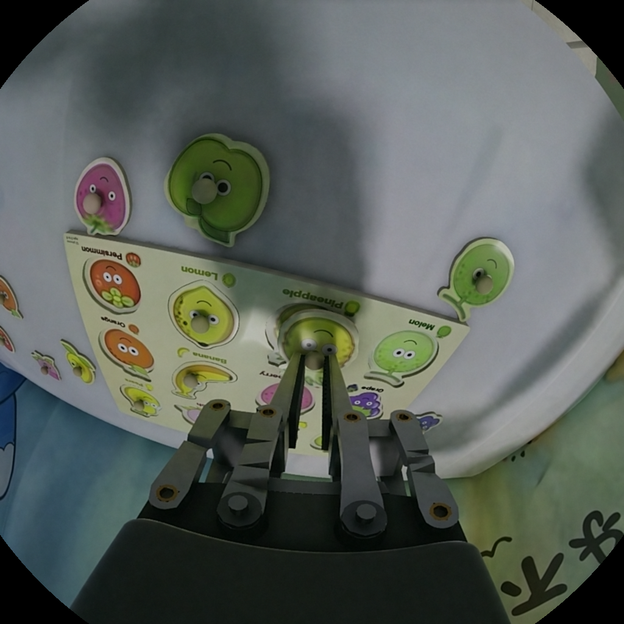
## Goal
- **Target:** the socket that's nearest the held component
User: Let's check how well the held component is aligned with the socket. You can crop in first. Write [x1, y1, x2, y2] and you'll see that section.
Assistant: [210, 240, 400, 430]
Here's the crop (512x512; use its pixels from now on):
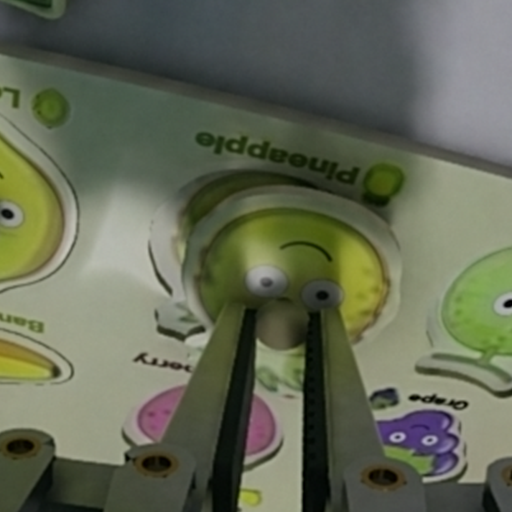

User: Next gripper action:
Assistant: Tilt the held component's rear end 4 deg right and 3 deg farther from the camera, pivoting on its leading end. Shift the held component 9.2 mm left and 2.2 mm farther from the camera. Then guide it straight in.

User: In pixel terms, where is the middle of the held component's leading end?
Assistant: (285, 299)

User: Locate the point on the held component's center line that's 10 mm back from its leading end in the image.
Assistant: (283, 329)

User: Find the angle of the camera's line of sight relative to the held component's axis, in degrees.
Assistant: 42

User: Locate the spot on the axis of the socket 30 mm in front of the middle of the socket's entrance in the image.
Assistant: (243, 371)

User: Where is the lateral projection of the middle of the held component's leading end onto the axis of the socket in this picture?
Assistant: (246, 305)

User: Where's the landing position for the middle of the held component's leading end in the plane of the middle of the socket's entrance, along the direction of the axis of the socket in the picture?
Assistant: (285, 271)
